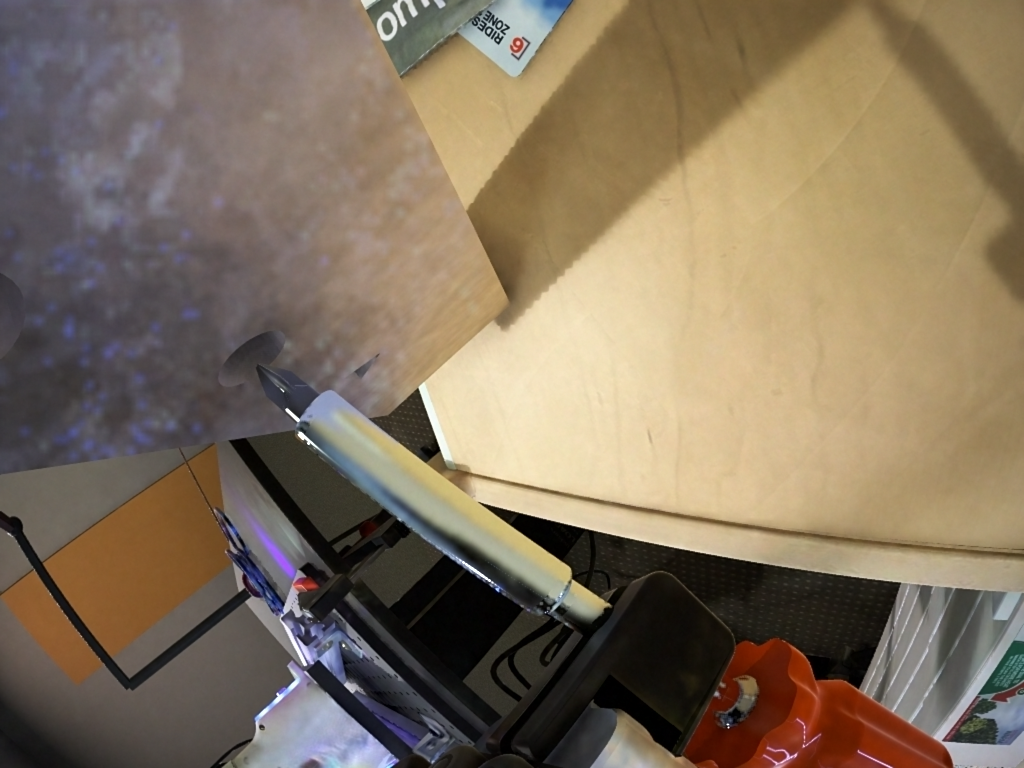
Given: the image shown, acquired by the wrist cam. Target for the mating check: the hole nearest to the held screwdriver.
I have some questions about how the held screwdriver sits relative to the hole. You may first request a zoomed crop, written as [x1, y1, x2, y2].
[130, 260, 380, 510]
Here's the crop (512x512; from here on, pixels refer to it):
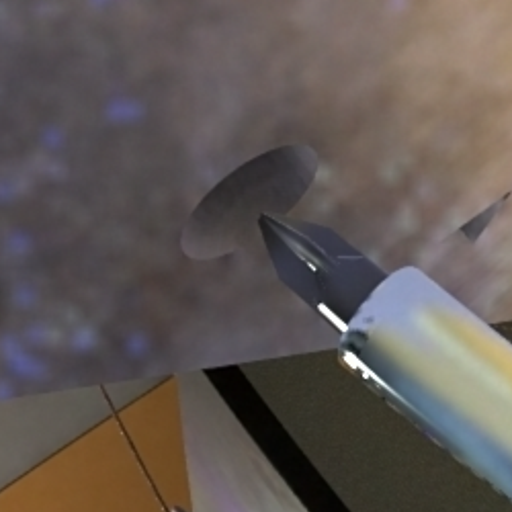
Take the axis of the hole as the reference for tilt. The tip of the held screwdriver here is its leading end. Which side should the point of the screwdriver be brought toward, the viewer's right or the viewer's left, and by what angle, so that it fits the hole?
The viewer's right, 12°
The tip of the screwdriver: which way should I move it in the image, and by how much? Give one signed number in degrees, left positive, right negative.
-12°
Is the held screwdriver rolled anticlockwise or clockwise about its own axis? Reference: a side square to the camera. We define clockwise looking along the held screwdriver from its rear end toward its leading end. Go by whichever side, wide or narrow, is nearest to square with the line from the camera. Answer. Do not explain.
Anticlockwise
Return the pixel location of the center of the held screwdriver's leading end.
(262, 215)
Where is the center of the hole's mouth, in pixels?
(250, 203)
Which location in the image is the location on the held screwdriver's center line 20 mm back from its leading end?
(446, 371)
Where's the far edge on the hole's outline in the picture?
(268, 229)
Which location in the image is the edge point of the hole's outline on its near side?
(229, 173)
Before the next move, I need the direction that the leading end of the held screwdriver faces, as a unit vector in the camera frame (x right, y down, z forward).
[-0.80, -0.60, 0.00]
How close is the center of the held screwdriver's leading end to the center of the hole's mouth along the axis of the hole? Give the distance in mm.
1.6 mm
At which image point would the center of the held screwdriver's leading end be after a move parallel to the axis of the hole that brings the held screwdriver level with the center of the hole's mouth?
(251, 200)
